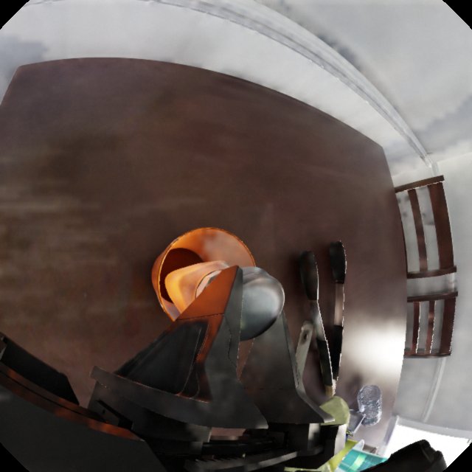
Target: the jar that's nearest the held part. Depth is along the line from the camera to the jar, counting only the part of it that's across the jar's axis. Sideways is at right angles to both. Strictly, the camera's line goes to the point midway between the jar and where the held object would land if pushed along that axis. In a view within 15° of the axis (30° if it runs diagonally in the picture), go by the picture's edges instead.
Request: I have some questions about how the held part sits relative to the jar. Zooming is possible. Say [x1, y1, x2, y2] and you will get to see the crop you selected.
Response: [160, 240, 300, 380]
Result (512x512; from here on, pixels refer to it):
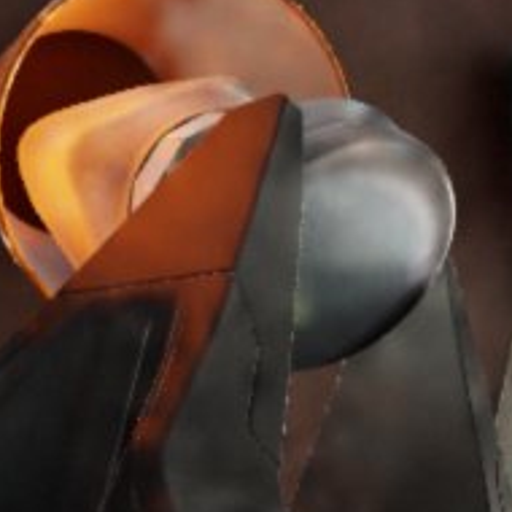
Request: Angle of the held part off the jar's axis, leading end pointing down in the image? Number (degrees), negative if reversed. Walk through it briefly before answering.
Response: Leading end at [301, 220]
10 mm back along its center line: [333, 253]
If it were straight, that would be at [337, 229]
The difference has a component of 24.8 px down in the image
At about 6.76 px/mm, that's 24.8 / 6.76 = 3.7 mm
Its back end leans asin(3.7 / 10) = 22° that way, so its leading end points up in the image
Answer: -22
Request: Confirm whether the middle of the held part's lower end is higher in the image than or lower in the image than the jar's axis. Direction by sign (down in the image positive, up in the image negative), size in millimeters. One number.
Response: -2.0
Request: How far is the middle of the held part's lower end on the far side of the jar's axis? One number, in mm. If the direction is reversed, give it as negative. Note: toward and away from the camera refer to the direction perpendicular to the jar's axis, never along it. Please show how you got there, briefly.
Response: Leading end at [301, 220], jar at [250, 219]
Gap along the axis ≈ 10.4 mm
Pushed straight on, it lands at [268, 212]
Its miss has a component of 16.0 px away from the camera
Scale that way ≈ 5.21 px/mm
Offset = 16.0 / 5.21 = 3.1 mm
Answer: 3.1
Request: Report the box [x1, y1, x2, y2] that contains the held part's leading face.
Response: [174, 97, 412, 327]
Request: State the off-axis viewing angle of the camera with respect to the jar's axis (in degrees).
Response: 29
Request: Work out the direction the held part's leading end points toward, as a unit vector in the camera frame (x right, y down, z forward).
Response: [-0.45, -0.26, 0.85]
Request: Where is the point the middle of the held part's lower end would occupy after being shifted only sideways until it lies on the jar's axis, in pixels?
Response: [281, 228]
